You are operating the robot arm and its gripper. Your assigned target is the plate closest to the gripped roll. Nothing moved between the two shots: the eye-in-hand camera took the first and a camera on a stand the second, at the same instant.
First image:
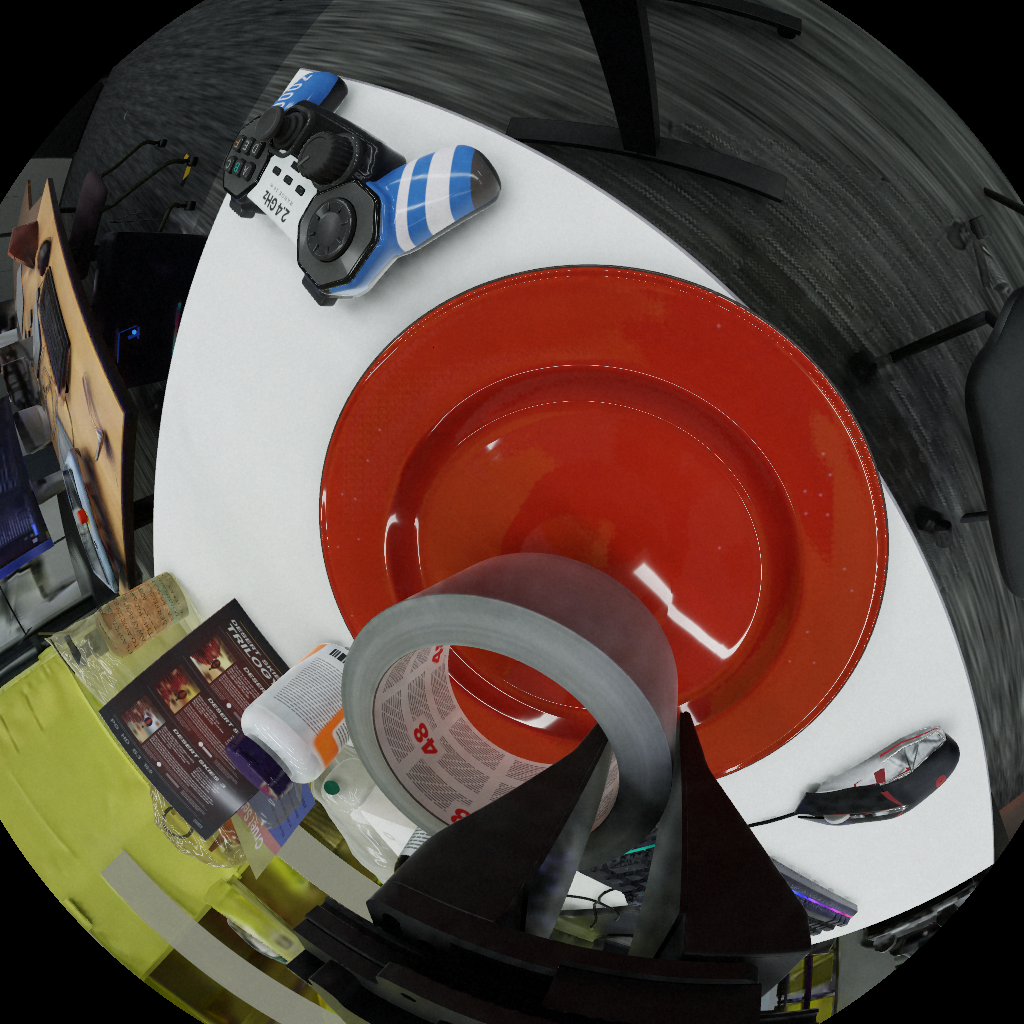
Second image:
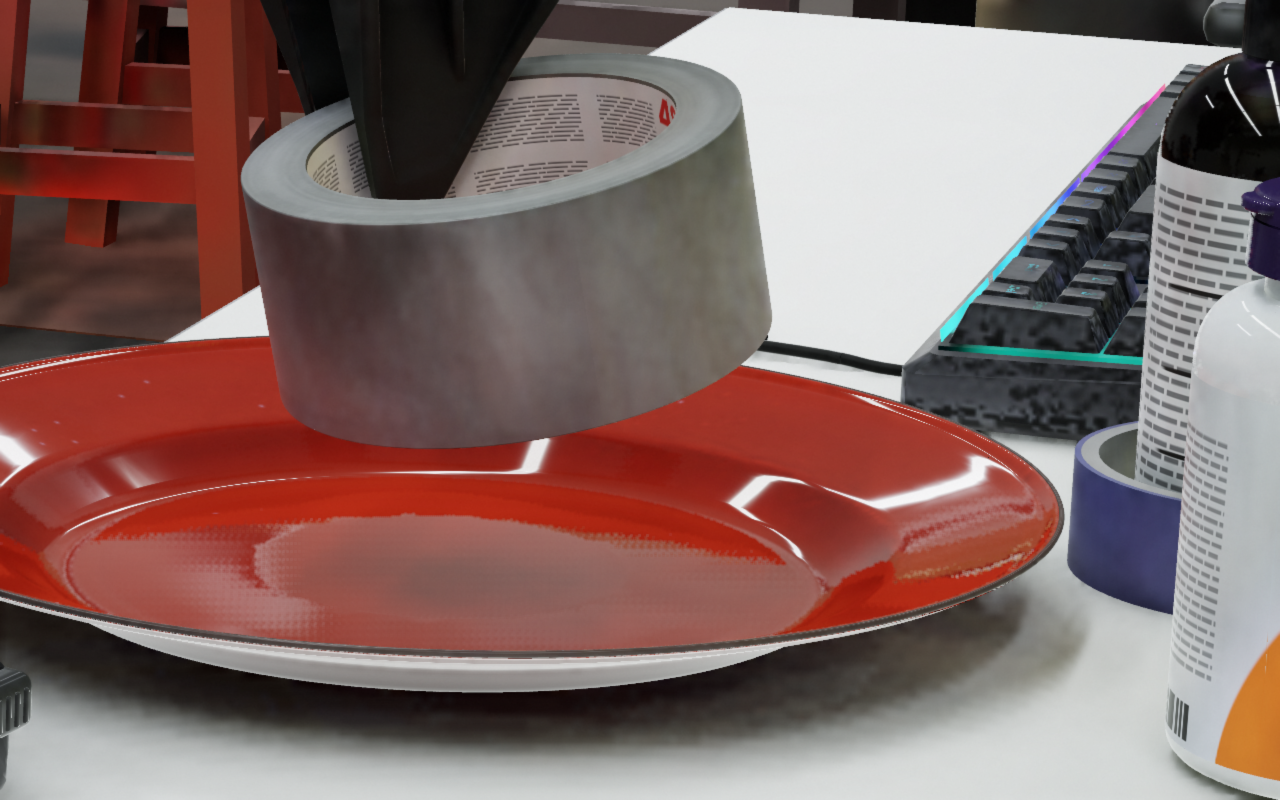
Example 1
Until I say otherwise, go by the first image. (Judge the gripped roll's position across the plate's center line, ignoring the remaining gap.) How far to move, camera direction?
16.0 mm toward the camera.
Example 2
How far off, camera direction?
16.0 mm too far from the camera.
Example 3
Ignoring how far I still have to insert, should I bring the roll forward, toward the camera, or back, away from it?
I should bring it forward.
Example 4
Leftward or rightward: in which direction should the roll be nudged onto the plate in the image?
Rightward
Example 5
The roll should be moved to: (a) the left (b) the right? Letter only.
b
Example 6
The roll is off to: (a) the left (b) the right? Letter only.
a
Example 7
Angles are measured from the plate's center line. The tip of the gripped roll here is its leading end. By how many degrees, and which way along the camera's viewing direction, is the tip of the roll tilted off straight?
12° away from the camera
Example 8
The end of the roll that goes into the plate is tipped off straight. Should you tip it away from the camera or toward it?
toward
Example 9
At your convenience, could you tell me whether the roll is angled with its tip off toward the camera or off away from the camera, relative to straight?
Away
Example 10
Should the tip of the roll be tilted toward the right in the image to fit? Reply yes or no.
no
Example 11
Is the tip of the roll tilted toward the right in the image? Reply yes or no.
yes
